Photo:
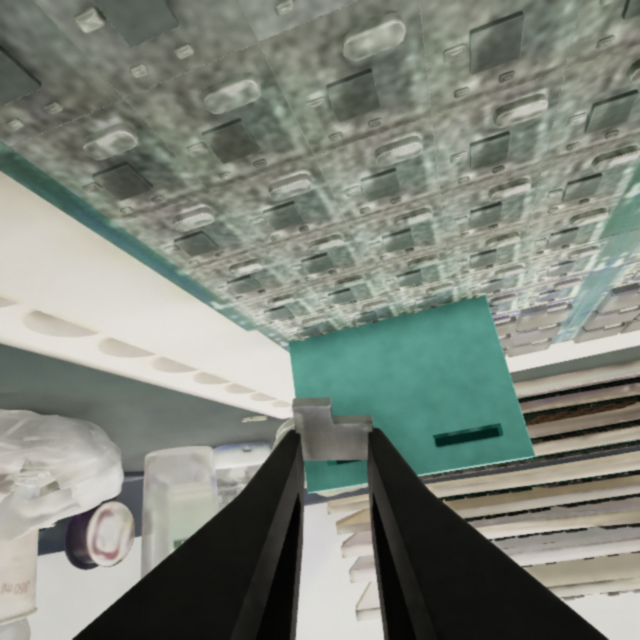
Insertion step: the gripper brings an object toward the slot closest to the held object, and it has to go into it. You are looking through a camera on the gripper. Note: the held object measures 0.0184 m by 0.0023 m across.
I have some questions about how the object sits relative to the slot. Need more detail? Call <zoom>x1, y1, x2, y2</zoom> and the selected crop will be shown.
<zoom>270, 390, 430, 550</zoom>
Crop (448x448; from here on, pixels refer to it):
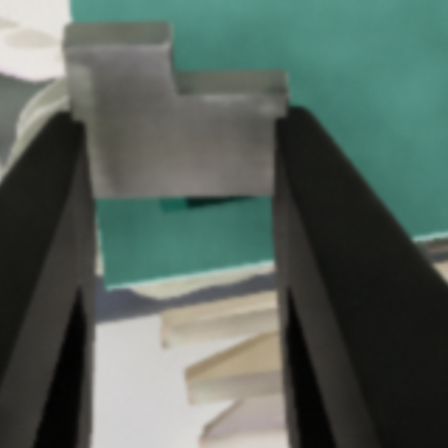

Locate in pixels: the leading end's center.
(183, 188)

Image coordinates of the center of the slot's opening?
(243, 182)

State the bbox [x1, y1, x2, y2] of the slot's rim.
[156, 149, 334, 213]

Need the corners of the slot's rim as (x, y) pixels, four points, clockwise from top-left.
(156, 180), (328, 149), (334, 183), (161, 213)

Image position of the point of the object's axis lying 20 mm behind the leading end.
(175, 33)

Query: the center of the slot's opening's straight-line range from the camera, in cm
14.6 cm

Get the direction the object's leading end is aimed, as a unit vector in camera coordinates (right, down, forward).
[0.05, 0.80, 0.59]

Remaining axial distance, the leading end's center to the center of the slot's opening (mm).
Can't tell exactly from nearly end-on: probably 15 to 30 mm. A side view would settle it.

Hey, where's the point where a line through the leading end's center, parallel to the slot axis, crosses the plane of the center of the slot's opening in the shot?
(247, 198)

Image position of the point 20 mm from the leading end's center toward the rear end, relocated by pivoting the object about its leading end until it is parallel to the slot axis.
(115, 177)

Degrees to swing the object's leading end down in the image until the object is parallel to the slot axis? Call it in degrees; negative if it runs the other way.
-34

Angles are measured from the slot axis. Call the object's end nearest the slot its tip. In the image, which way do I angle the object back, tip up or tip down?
Tip up

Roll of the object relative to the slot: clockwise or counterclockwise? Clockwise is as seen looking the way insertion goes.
clockwise

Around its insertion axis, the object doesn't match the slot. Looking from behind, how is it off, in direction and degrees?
Clockwise by 4°

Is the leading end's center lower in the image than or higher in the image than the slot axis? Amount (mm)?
lower, 2 mm

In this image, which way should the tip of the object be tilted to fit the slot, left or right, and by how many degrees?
Right, 11 degrees

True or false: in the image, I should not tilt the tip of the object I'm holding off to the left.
True
